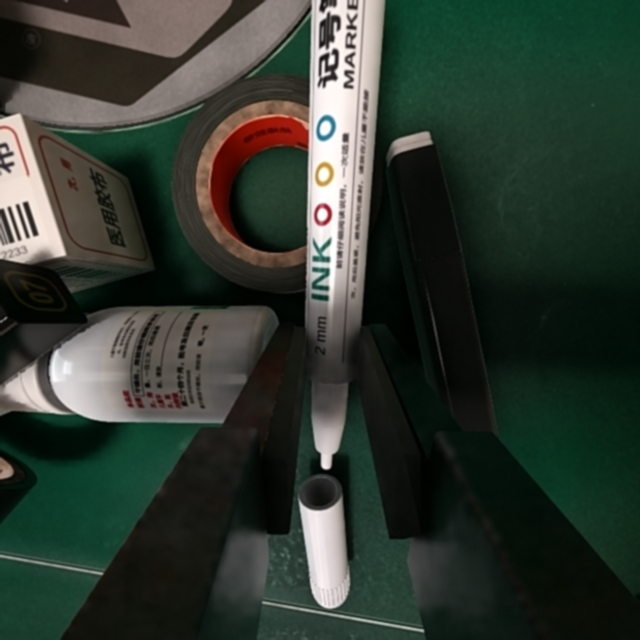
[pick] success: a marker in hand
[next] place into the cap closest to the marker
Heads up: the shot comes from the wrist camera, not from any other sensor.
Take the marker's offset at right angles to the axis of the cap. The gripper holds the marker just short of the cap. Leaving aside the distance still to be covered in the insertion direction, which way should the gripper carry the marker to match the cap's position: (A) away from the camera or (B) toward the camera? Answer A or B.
A

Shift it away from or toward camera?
Away

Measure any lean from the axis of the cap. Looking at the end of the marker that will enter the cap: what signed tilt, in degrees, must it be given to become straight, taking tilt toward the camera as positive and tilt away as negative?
2°

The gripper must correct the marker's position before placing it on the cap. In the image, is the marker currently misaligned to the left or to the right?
To the right

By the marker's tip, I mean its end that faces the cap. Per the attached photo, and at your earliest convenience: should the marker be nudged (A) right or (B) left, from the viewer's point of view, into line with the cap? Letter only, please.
B

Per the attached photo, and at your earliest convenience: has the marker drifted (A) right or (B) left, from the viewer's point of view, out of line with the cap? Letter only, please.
A

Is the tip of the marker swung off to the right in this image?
No.

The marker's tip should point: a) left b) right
b

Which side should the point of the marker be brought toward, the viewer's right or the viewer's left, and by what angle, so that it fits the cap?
The viewer's right, 7°
